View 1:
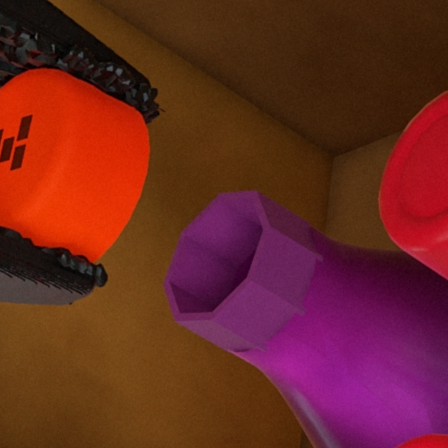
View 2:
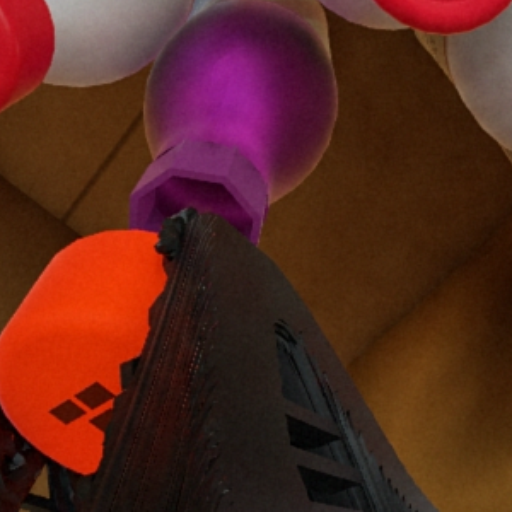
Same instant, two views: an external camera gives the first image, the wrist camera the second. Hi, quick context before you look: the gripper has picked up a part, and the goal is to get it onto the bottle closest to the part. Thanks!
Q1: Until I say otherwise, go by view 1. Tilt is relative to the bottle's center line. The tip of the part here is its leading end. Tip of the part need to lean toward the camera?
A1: Yes
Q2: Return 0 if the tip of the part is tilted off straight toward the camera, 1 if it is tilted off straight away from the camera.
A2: 1
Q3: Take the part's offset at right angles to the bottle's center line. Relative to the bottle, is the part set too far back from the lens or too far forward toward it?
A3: Too far forward toward the lens, 2.9 mm.
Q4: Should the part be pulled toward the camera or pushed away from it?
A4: pushed
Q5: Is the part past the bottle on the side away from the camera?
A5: No
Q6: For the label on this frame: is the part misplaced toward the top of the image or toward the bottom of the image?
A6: Bottom
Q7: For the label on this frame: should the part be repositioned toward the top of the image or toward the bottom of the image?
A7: Top
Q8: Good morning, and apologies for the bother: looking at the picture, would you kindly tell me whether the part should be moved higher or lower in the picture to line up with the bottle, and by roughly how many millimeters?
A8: Higher, by 1.5 mm
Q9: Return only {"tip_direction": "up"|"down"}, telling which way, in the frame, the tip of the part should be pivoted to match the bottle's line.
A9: {"tip_direction": "down"}
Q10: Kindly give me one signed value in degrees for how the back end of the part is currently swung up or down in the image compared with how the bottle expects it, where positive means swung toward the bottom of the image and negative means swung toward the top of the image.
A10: +4°
